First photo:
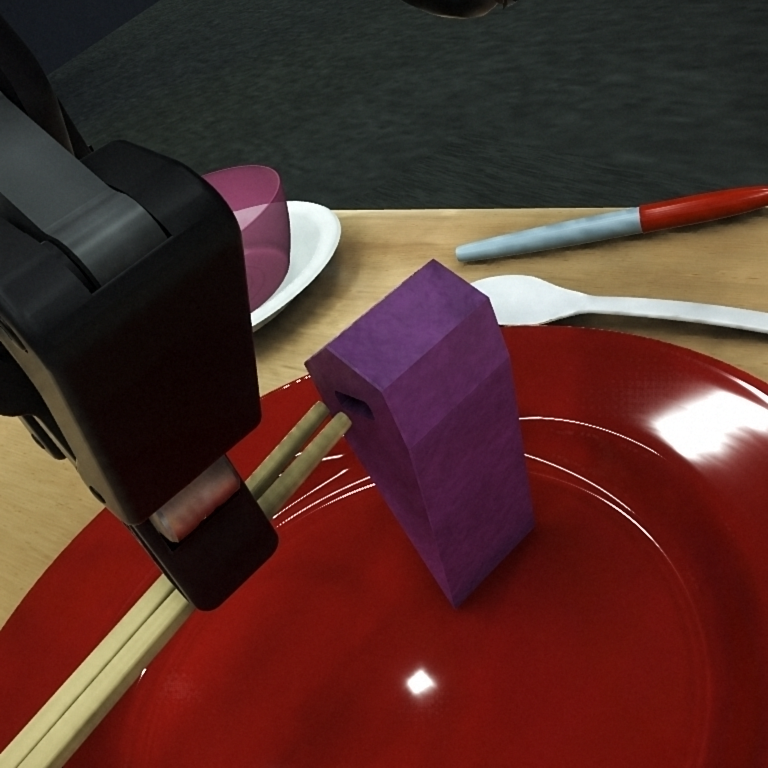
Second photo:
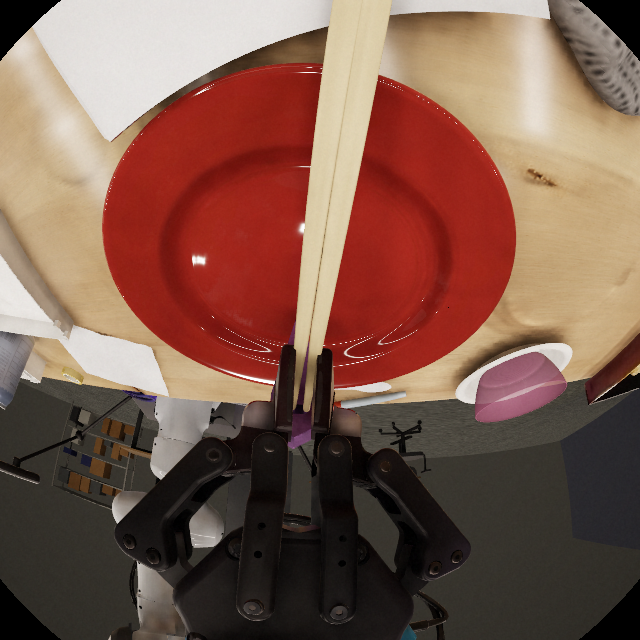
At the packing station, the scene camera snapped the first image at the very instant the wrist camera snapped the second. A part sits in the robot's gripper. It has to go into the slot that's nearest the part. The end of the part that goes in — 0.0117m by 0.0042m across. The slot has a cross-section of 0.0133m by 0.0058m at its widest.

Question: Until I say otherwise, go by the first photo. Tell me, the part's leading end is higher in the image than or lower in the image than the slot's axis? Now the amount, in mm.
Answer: higher, 1.7 mm

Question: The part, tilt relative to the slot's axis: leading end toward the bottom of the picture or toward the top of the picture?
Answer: up

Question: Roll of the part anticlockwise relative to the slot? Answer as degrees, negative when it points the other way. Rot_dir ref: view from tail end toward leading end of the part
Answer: -6

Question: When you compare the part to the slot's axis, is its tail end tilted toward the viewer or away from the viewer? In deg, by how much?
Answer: away, 6°
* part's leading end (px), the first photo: [335, 412]
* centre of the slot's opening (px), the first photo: [354, 405]
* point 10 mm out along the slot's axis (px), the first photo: [323, 432]
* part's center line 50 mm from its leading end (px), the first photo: [186, 582]
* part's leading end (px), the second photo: [299, 407]
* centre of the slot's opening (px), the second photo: [295, 408]
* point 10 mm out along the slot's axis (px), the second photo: [296, 403]
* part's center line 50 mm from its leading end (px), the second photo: [307, 351]
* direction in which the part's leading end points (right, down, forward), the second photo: [-0.12, 0.72, 0.68]
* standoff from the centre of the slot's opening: 4.2 mm
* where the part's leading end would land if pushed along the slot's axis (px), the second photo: [299, 410]
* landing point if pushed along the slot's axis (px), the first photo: [347, 401]

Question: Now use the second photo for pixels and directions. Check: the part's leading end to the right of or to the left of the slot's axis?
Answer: right

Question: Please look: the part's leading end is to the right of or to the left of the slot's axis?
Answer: right
